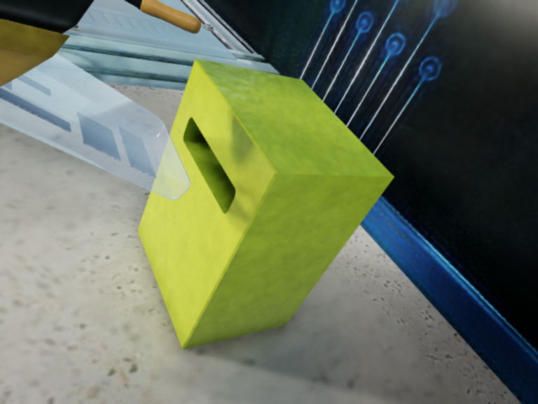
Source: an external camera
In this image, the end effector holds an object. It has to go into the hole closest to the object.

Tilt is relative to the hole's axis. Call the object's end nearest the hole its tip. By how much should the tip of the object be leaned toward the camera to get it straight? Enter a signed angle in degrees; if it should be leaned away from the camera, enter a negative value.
13°
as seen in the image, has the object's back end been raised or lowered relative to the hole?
it's been raised.
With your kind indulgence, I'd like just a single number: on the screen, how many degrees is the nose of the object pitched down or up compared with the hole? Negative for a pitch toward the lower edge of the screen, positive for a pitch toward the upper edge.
-22°
